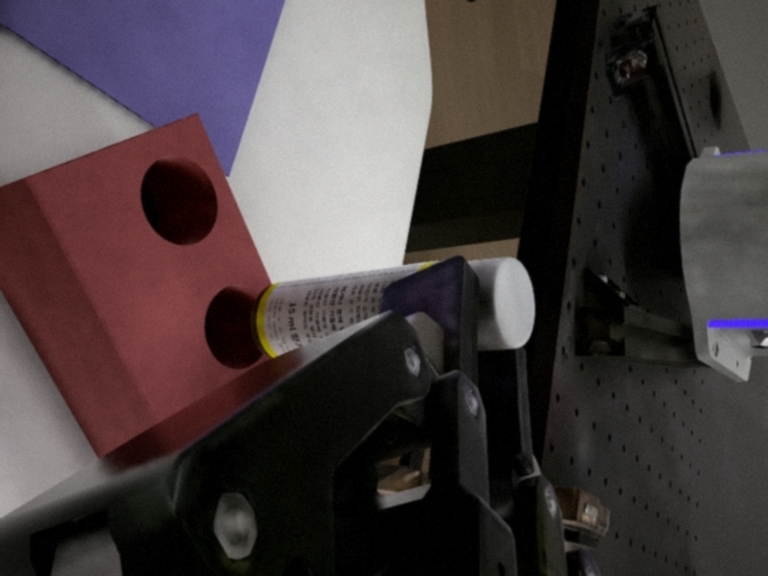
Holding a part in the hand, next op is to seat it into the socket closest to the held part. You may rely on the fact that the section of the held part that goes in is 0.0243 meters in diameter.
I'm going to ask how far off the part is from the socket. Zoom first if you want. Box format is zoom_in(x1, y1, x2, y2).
zoom_in(70, 110, 530, 570)
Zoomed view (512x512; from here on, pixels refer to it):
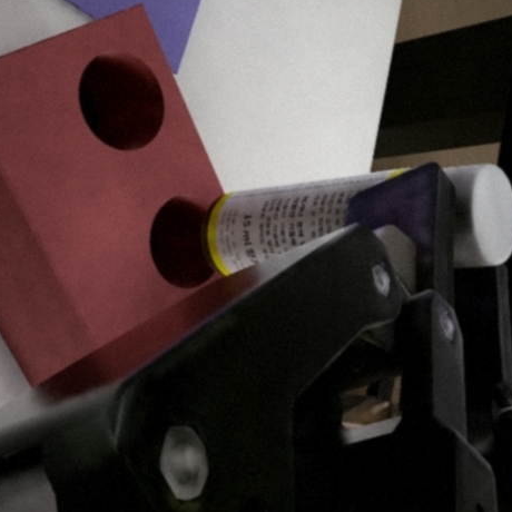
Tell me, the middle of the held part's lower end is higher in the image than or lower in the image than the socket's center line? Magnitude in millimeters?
0 mm
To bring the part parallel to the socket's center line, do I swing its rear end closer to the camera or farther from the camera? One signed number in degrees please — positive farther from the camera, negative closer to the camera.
-0.4
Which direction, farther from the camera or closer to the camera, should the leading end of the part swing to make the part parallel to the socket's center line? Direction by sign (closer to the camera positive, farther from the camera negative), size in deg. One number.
-0.4
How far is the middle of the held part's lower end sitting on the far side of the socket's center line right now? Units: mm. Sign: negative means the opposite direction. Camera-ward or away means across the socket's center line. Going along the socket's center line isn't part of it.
5
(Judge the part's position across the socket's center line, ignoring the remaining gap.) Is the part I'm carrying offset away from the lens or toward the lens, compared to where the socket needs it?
It's offset away from the lens.
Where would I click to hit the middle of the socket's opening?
(188, 241)
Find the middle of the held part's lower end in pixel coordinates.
(232, 236)
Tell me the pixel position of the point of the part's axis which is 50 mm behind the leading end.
(385, 225)
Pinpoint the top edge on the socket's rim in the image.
(185, 193)
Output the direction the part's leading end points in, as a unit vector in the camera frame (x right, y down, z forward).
[-0.79, 0.08, 0.60]
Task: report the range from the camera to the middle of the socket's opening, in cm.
21.1 cm
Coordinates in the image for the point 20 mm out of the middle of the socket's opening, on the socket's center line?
(240, 237)
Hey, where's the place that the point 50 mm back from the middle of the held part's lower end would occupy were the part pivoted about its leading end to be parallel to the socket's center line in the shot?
(385, 226)
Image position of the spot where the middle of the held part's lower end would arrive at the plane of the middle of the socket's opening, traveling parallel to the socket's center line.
(202, 238)
